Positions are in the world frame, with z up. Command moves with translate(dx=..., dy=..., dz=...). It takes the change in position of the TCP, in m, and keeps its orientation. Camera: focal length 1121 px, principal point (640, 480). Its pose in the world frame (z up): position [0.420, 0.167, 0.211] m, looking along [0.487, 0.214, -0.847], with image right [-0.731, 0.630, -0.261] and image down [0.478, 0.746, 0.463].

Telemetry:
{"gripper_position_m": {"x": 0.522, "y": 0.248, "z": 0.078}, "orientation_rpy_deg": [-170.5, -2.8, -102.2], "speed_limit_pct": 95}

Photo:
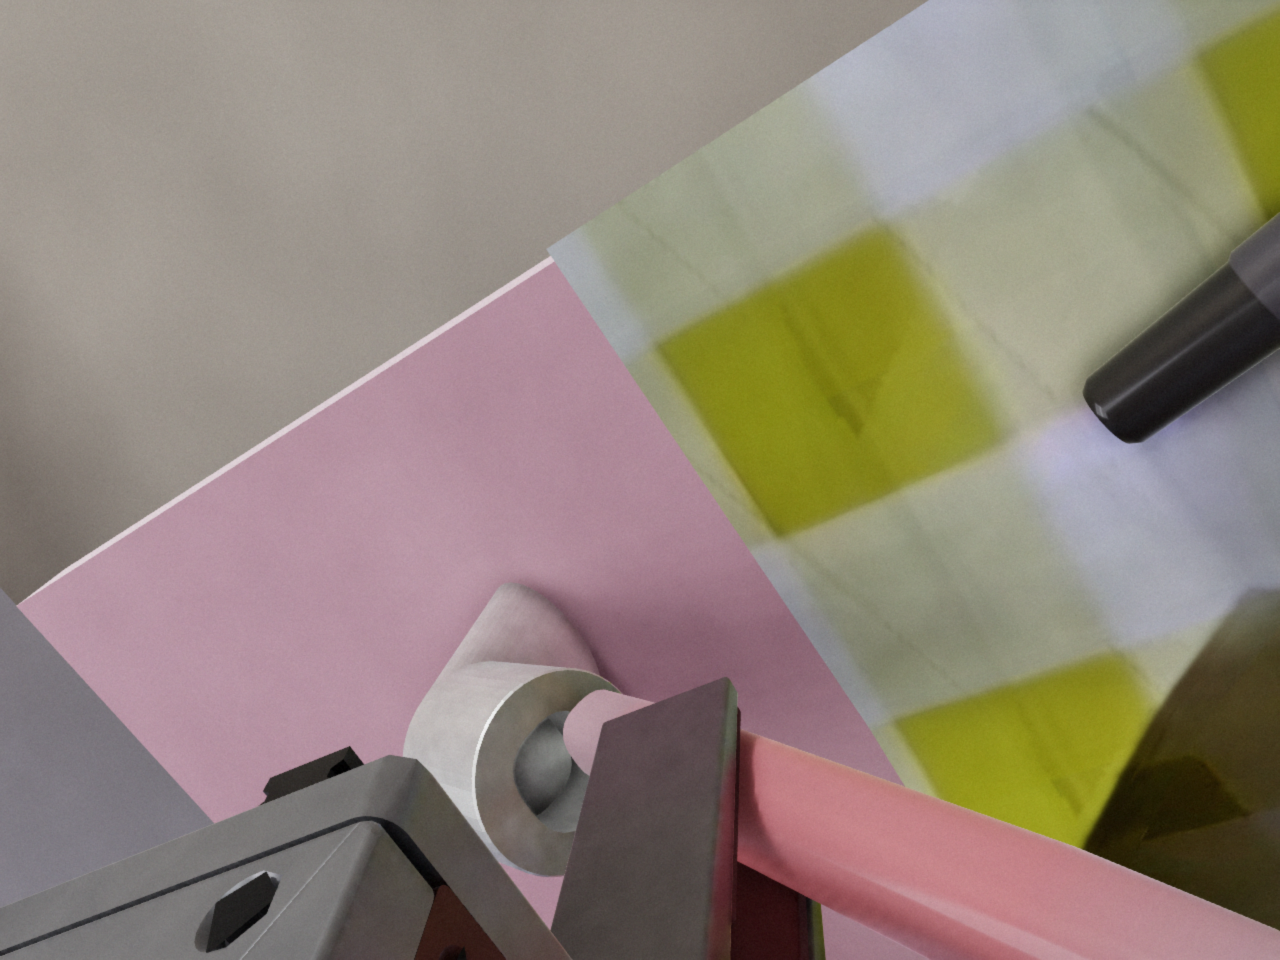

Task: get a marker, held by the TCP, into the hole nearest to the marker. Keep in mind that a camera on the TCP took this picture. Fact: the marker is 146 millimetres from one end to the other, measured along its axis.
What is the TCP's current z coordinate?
0.078 m
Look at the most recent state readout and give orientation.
[-170.5, -2.8, -102.2]
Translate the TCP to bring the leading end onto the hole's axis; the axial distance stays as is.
translate(dx=0.003, dy=0.007, dz=0.004)
